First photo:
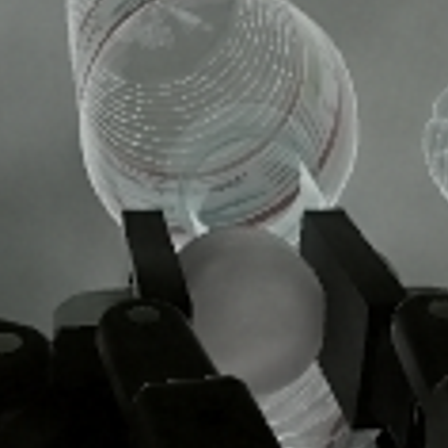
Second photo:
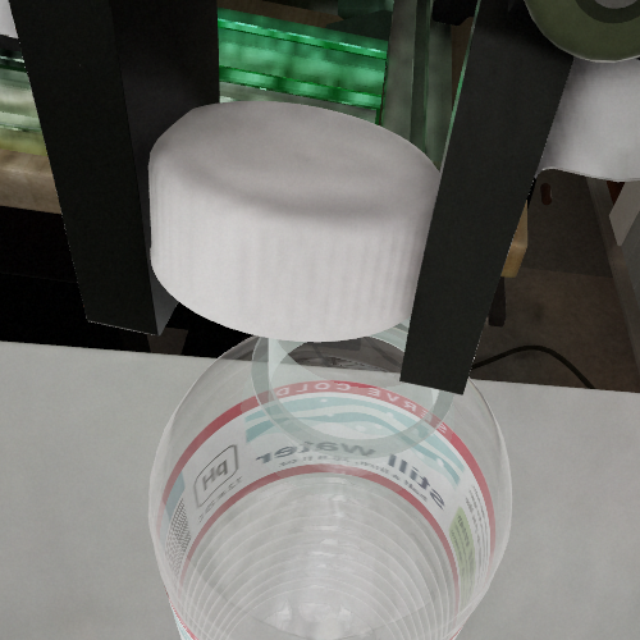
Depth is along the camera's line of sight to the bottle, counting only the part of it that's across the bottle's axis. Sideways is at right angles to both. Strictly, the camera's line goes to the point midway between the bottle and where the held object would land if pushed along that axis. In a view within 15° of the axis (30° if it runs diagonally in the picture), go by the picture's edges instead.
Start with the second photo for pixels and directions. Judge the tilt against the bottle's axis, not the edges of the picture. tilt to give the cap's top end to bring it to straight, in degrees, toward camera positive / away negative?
+12°

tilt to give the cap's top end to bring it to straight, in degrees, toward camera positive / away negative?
+12°

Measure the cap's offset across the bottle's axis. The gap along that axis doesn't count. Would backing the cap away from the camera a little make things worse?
No

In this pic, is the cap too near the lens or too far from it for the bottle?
Too near

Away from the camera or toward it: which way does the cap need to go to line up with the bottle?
away

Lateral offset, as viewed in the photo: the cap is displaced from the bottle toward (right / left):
Left

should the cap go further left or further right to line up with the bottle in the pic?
further right
